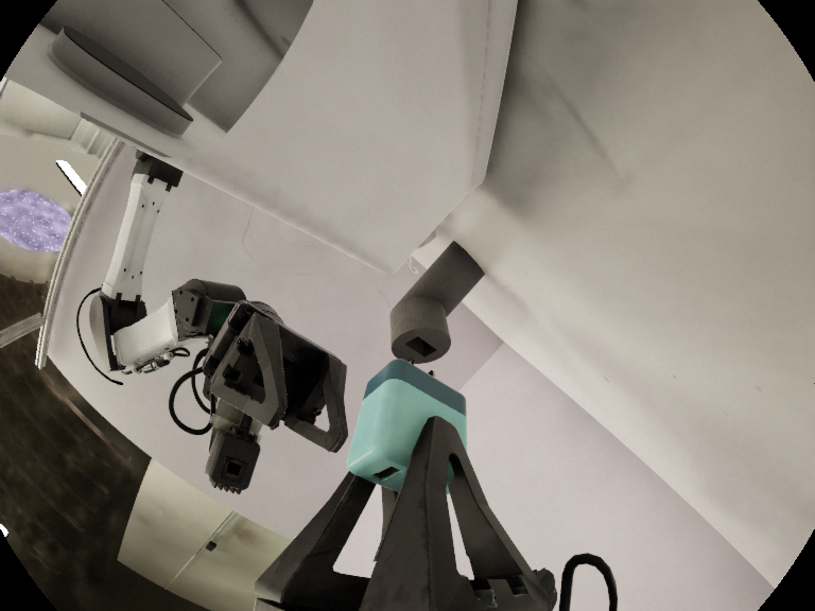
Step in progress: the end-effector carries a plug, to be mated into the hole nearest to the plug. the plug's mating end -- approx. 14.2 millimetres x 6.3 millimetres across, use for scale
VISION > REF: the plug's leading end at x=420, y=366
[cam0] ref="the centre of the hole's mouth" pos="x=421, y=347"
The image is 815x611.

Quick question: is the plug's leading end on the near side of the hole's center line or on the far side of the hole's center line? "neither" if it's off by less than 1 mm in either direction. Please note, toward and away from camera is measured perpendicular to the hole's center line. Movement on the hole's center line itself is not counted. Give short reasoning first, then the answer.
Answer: Leading end at x=420, y=366, hole at x=421, y=347
Gap along the axis ≈ 9.7 mm
Pushed straight in, it lands at x=418, y=350
Its miss has a component of 2.6 px to the far side
Scale that way ≈ 1.18 px/mm
Offset = 2.6 / 1.18 = 2.2 mm
Answer: far side

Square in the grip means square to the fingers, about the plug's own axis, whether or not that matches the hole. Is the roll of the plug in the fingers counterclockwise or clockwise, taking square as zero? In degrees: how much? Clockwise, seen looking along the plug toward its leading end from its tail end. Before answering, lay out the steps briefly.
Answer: Across its leading end, its midline runs from x=408, y=358 to x=431, y=373
Square in the fingers, that would run from x=411, y=357 to x=429, y=374
So it's rolled about 13° counterclockwise
Answer: counterclockwise, 13°

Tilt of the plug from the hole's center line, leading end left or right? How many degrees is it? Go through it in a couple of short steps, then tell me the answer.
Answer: Leading end at x=420, y=366
50 mm back along its center line: x=409, y=456
If it were straight, that would be at x=432, y=466
The difference has a component of 20.6 px left
At about 2.56 px/mm, that's 20.6 / 2.56 = 8.0 mm
Its tail end leans asin(8.0 / 50) = 9° that way, so its leading end points right
Answer: right, 9°

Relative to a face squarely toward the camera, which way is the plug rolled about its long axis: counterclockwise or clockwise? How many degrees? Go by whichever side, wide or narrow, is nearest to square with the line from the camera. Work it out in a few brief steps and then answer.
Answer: Across its leading end, its midline runs from x=408, y=358 to x=431, y=373
Square to the camera, that would run from x=405, y=364 to x=434, y=367
So it's rolled about 34° clockwise
Answer: clockwise, 34°

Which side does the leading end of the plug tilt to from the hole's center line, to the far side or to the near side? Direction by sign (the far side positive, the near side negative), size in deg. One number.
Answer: 13

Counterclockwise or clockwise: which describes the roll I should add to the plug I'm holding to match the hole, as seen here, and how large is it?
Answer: Clockwise, 14°.

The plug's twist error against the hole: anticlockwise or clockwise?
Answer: The twist error is anticlockwise.
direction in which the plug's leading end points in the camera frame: [0.11, -0.55, 0.83]
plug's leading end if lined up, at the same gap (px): x=423, y=363
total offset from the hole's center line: 2.8 mm
